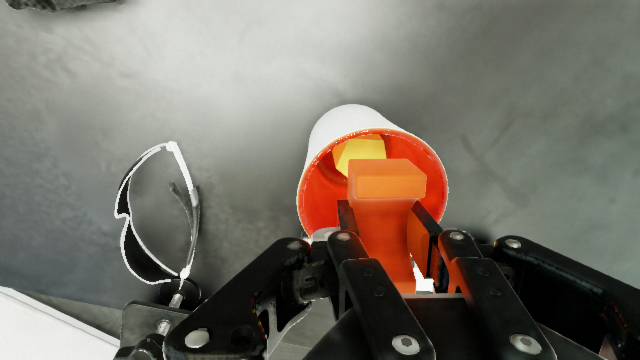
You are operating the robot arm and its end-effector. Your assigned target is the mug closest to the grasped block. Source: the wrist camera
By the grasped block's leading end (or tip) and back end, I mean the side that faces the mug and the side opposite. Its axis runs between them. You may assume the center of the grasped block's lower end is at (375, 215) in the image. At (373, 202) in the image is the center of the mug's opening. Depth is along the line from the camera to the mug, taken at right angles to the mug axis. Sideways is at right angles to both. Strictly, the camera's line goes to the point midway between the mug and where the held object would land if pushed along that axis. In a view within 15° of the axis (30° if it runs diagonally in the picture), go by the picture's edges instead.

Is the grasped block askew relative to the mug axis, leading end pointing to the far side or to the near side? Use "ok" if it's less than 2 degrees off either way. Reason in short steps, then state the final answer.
Leading end at (375, 215)
20 mm back along its center line: (383, 232)
If it were straight, that would be at (383, 236)
The difference has a component of 3.9 px to the near side
At about 1.81 px/mm, that's 3.9 / 1.81 = 2.2 mm
Its back end leans asin(2.2 / 20) = 6° that way, so its leading end points to the far side
Final answer: far side

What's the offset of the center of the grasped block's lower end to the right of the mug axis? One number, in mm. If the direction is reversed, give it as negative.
-1.6

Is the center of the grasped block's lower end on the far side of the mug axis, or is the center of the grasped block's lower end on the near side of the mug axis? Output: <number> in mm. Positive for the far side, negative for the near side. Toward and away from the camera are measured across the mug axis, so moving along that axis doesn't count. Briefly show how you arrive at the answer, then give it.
Leading end at (375, 215), mug at (373, 202)
Gap along the axis ≈ 24.9 mm
Pushed straight in, it lands at (367, 194)
Its miss has a component of 9.5 px to the near side
Scale that way ≈ 1.5 px/mm
Offset = 9.5 / 1.5 = 6.3 mm
Final answer: -6.3
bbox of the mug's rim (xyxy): [303, 134, 443, 260]
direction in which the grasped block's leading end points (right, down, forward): [-0.03, -0.29, 0.96]
